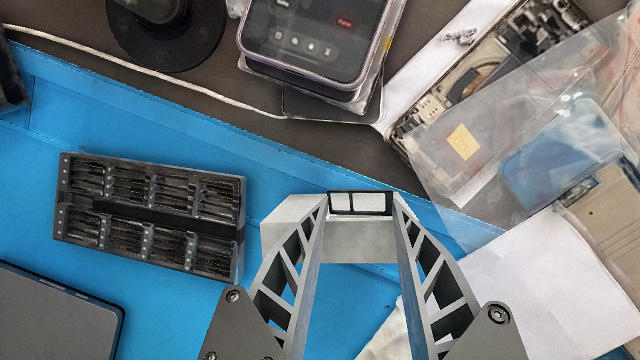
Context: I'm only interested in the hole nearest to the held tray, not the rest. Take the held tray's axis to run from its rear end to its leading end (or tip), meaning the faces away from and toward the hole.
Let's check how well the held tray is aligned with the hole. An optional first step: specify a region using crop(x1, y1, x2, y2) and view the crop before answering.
crop(290, 120, 440, 270)
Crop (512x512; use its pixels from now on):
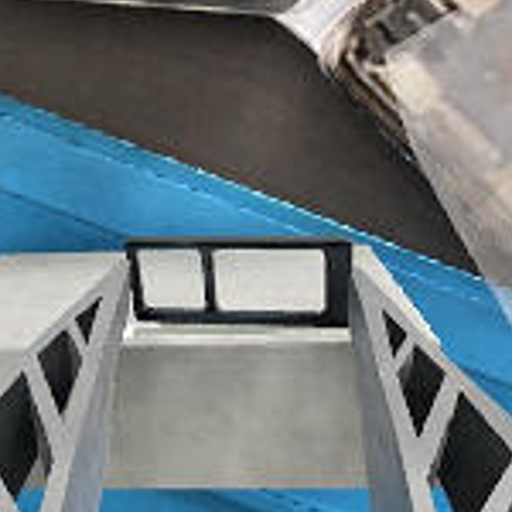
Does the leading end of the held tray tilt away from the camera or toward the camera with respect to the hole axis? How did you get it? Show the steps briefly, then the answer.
If it were straight, the held tray would be seen about 75° from end-on
It's seen about 54° from end-on
Its rear end leans 75 - 54 = 21° toward the camera, so its leading end points away from the camera
So: away
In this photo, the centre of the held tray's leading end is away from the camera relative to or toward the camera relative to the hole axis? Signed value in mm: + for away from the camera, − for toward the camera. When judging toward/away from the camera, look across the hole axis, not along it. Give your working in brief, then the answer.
Leading end at (242, 324), hole at (244, 329)
Gap along the axis ≈ 5.7 mm
Pushed straight in, it lands at (243, 362)
Its miss has a component of 33.3 px toward the camera
Scale that way ≈ 1.84 px/mm
Offset = 33.3 / 1.84 = 18.1 mm
So: -18.1
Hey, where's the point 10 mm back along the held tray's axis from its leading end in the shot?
(240, 265)
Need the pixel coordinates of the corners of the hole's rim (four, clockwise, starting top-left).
(134, 326), (356, 321), (361, 332), (131, 336)
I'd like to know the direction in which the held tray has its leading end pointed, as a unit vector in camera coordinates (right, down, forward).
[0.10, 0.87, 0.49]
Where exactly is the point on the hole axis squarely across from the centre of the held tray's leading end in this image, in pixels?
(243, 294)
